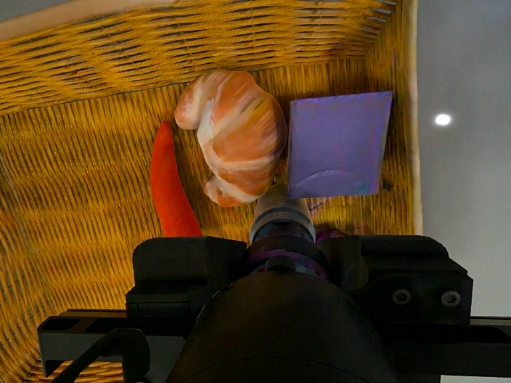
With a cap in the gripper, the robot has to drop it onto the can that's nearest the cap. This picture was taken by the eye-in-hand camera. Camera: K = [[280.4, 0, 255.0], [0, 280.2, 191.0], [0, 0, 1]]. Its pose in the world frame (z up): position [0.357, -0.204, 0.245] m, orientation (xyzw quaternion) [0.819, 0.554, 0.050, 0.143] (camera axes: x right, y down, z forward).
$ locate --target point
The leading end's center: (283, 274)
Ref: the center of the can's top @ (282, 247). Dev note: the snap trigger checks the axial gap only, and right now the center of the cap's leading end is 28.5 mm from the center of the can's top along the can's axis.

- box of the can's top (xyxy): [251, 218, 314, 275]
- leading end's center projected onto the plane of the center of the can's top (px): (282, 248)
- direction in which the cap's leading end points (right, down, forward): [0.09, -0.34, 0.94]
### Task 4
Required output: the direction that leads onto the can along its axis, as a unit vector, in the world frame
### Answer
[0.00, 0.00, -1.00]
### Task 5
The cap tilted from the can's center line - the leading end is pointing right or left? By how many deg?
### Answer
1° right
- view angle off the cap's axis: 36°
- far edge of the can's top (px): (283, 275)
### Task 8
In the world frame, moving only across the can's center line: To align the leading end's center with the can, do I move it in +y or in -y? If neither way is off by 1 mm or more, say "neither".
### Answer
neither
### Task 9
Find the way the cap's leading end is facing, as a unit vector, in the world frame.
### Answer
[-0.05, 0.03, -1.00]
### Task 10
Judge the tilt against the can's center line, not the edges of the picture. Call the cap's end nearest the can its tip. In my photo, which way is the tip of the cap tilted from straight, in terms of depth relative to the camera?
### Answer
Toward the camera
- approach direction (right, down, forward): [0.08, -0.29, 0.95]
